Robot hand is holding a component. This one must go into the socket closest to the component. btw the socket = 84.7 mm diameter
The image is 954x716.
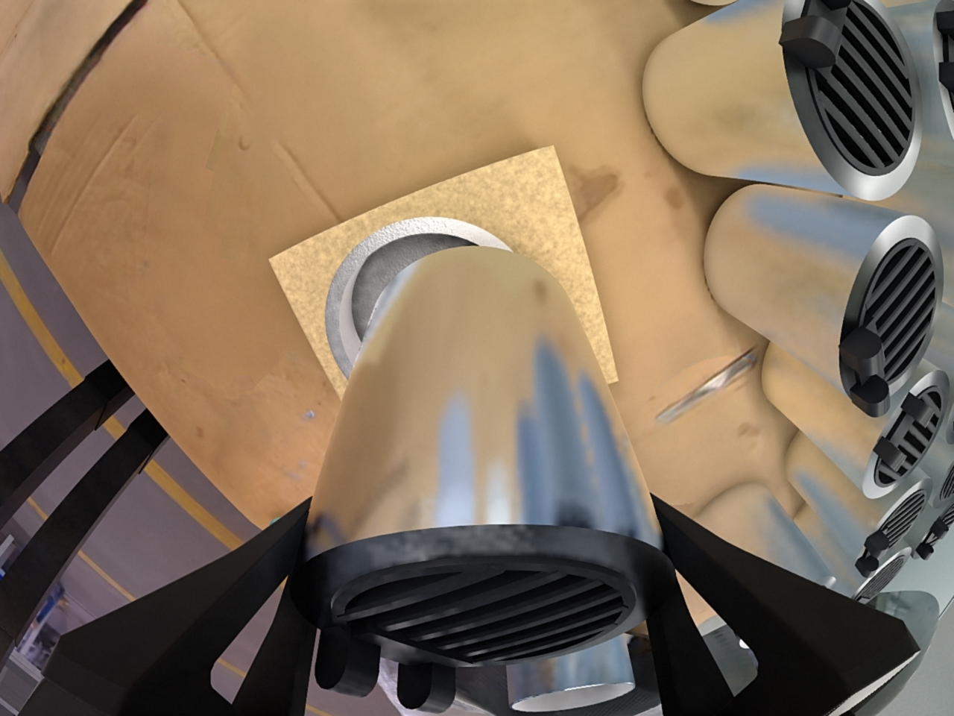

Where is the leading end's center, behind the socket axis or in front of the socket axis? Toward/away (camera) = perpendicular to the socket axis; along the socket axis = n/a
in front

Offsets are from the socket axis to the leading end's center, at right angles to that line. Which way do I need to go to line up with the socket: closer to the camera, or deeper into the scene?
Deeper into the scene.

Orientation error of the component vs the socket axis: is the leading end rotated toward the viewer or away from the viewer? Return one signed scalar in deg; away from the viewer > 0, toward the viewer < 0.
-10

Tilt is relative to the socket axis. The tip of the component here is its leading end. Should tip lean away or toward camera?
away
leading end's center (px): (474, 345)
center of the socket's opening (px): (431, 328)
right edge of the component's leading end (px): (575, 352)
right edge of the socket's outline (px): (526, 334)
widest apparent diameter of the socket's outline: 188 px
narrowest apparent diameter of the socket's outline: 175 px
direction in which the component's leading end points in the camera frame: [-0.03, -0.58, 0.82]
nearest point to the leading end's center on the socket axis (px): (427, 349)
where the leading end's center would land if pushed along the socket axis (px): (472, 325)
